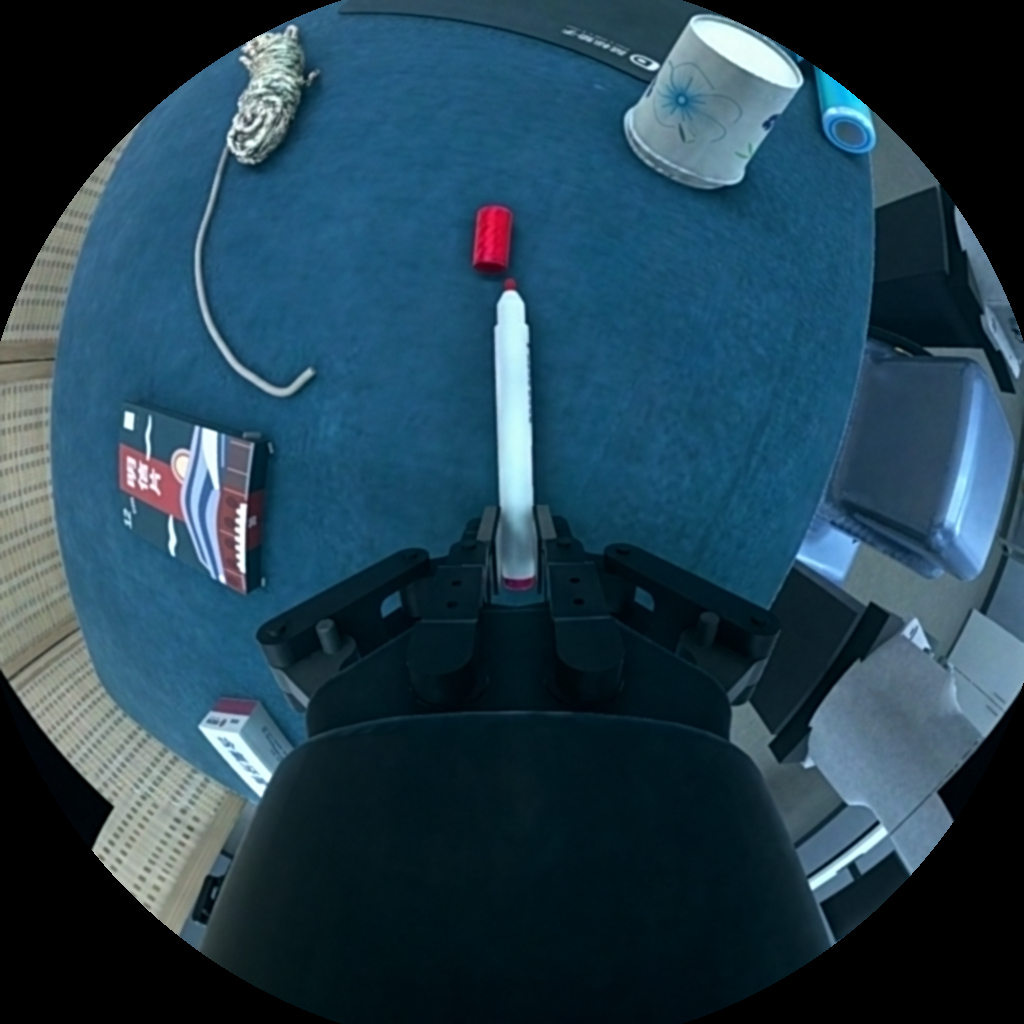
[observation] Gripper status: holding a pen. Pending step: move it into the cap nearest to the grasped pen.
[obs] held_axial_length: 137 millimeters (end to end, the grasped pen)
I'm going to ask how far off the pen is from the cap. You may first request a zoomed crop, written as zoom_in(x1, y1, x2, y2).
zoom_in(440, 210, 560, 330)
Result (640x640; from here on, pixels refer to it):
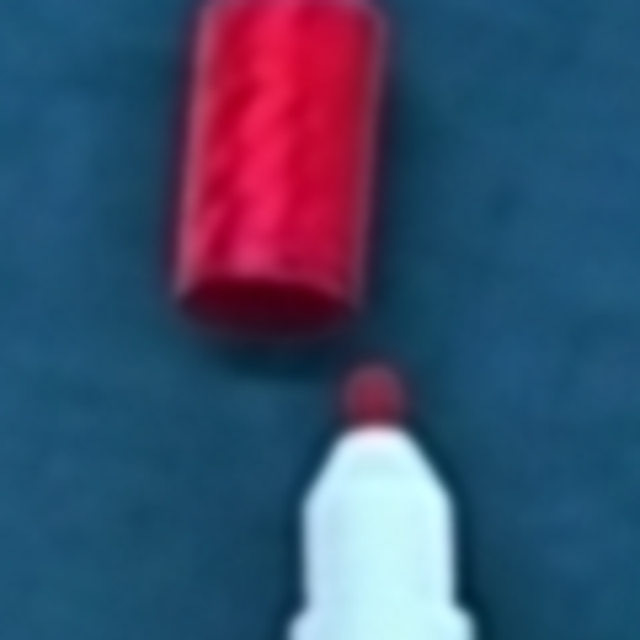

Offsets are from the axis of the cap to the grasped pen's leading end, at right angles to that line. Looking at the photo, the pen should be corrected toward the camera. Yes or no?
No

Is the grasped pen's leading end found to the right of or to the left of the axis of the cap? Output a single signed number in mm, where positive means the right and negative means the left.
+9

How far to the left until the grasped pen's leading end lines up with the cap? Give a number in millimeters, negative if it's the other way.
+9

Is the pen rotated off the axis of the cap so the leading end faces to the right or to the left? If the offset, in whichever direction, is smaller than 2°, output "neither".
left

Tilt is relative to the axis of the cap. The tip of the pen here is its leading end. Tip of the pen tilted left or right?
Left

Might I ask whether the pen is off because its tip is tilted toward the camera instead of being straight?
No
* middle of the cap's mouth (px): [267, 311]
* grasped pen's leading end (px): [373, 373]
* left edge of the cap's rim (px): [188, 307]
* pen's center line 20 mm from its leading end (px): [379, 581]
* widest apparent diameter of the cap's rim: 157 px
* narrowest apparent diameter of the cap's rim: 52 px
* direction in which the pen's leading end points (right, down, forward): [-0.03, -0.99, -0.13]
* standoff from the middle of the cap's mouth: 7 mm
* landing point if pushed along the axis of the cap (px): [378, 296]
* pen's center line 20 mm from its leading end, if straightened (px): [357, 592]
